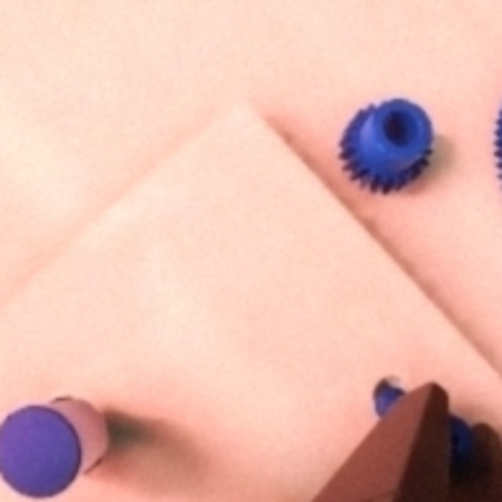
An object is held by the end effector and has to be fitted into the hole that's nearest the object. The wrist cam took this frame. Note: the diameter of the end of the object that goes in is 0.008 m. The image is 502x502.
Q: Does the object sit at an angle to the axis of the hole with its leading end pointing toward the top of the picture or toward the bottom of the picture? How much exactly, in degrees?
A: Unclear from this view: probably between 64° up and 5° up. I'd look again from closer, or from another side.

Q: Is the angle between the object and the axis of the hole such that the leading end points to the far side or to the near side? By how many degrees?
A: Can't tell exactly from this view: somewhere between 35° to the near side and 24° to the far side. I'd look again from closer, or from another side.
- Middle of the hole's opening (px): (392, 395)
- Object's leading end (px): (390, 402)
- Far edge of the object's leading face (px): (407, 403)
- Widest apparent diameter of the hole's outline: 39 px
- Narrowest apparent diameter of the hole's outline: 37 px
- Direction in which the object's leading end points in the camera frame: [-0.40, -0.19, 0.90]
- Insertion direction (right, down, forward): [-0.31, 0.10, 0.94]
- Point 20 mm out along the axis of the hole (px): (420, 397)
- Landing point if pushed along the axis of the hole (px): (388, 402)
